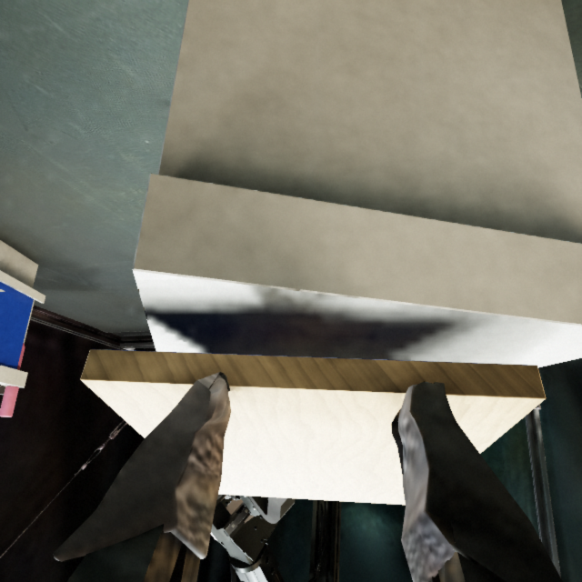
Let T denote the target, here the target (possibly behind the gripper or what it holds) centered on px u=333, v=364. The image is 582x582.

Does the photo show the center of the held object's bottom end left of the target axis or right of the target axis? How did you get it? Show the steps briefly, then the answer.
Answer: Leading end at (309, 441), target at (333, 364)
Gap along the axis ≈ 24.8 mm
Pushed straight on, it lands at (311, 363)
Its miss has a component of 22.0 px left
Scale that way ≈ 3.0 px/mm
Offset = 22.0 / 3.0 = 7.3 mm
So: Left
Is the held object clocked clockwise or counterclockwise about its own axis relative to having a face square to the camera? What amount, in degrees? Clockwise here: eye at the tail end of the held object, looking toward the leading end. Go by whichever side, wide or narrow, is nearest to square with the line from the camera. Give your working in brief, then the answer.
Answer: Across its leading end, its midline runs from (169, 434) to (455, 448)
Square to the camera, that would run from (168, 434) to (454, 449)
So it's rolled about 1° counterclockwise
So: 1° counterclockwise
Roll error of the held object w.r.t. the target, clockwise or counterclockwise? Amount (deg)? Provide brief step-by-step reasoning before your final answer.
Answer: Across its leading end, its midline runs from (169, 434) to (455, 448)
Matched to the target, that would run from (163, 423) to (440, 458)
So it's rolled about 16° counterclockwise
So: 16° counterclockwise
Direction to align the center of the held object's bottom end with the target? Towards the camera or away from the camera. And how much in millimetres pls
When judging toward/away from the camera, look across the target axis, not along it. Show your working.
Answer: Leading end at (309, 441), target at (333, 364)
Gap along the axis ≈ 24.8 mm
Pushed straight on, it lands at (311, 363)
Its miss has a component of 0.7 px towards the camera
Scale that way ≈ 0.56 px/mm
Offset = 0.7 / 0.56 = 1.2 mm
So: 1.2 mm away
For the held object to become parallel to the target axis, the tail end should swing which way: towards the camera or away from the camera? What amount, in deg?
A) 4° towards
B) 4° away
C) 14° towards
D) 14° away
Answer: D
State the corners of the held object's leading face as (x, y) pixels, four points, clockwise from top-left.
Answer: (89, 348), (538, 364), (417, 487), (207, 476)
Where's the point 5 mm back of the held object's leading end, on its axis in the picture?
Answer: (308, 458)
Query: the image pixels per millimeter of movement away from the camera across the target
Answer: 0.6
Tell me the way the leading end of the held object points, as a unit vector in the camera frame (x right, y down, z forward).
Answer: [0.06, -0.83, 0.55]
